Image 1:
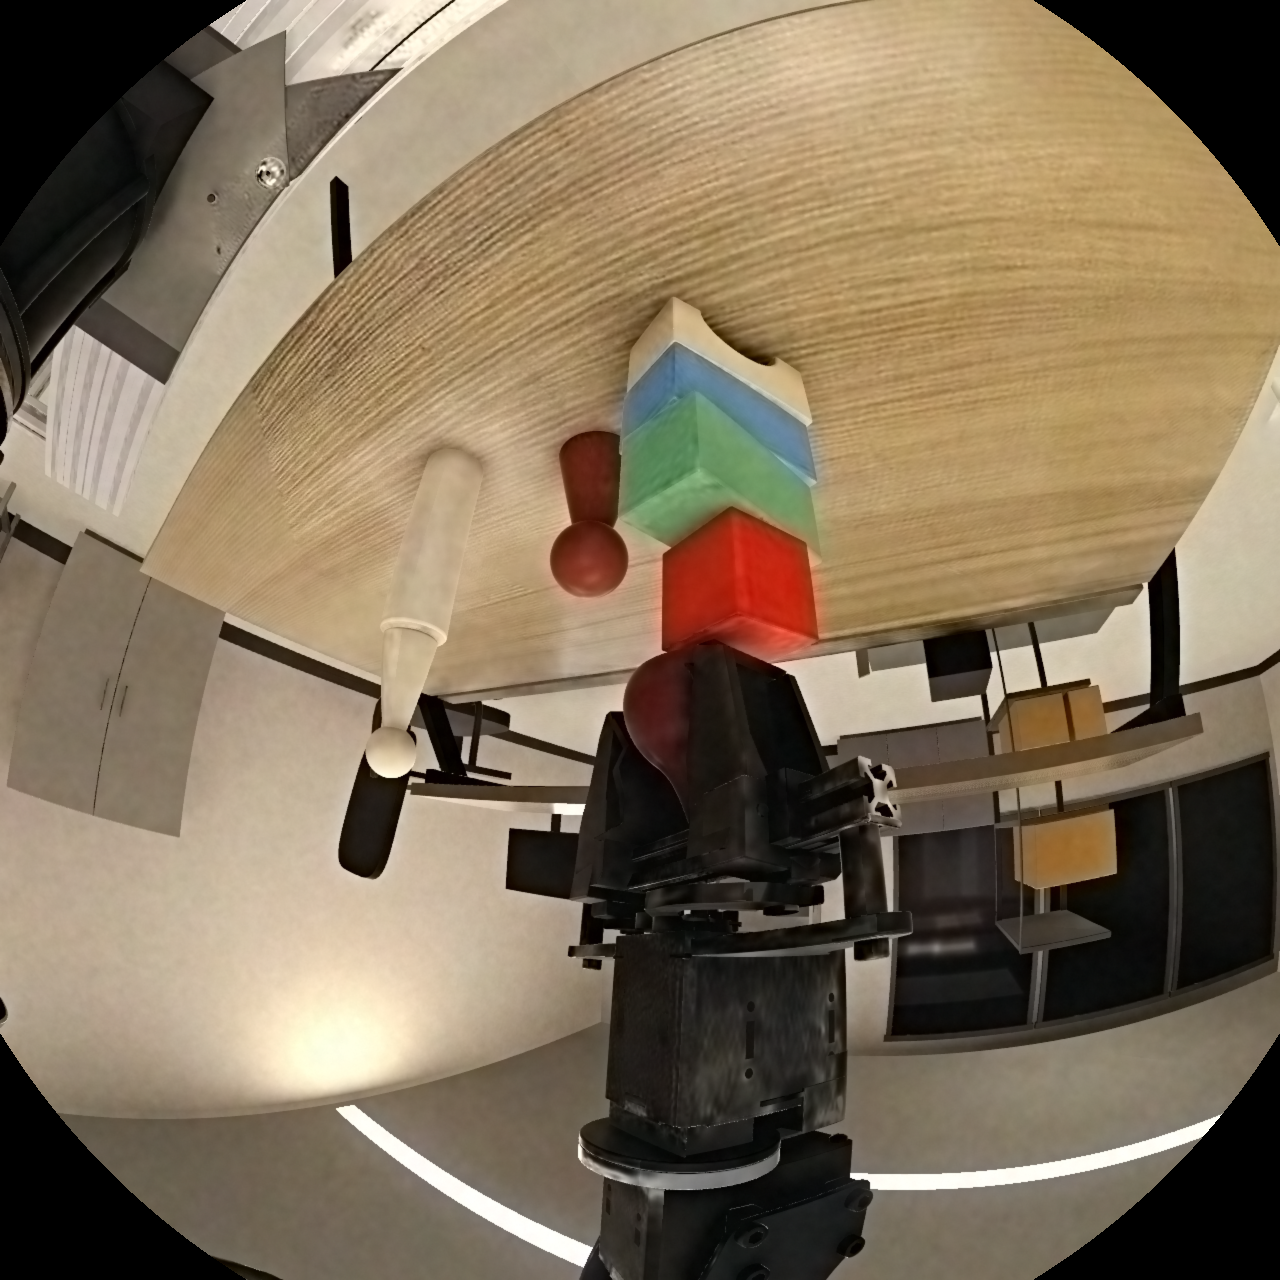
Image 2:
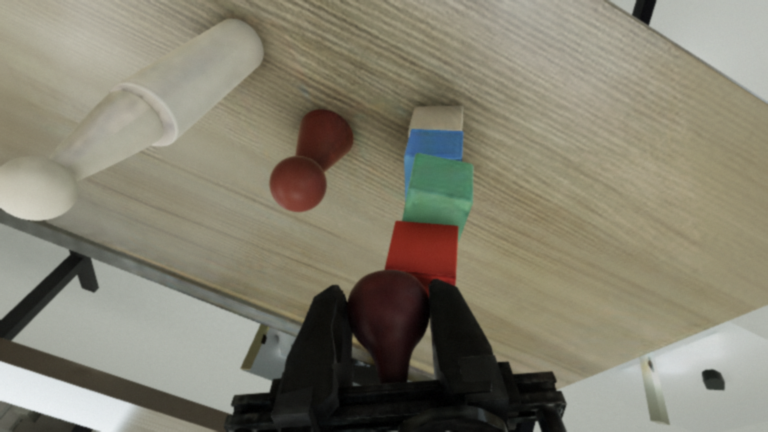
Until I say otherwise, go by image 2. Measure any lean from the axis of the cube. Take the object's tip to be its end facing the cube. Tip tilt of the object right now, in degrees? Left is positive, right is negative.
+13°
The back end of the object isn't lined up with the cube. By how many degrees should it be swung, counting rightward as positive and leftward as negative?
-13°
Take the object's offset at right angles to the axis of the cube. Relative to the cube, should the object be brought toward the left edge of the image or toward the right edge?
It should be brought toward the right edge.
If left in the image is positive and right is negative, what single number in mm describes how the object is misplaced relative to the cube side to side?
+14.0 mm
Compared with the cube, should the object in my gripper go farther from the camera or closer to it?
It should go farther from the camera.
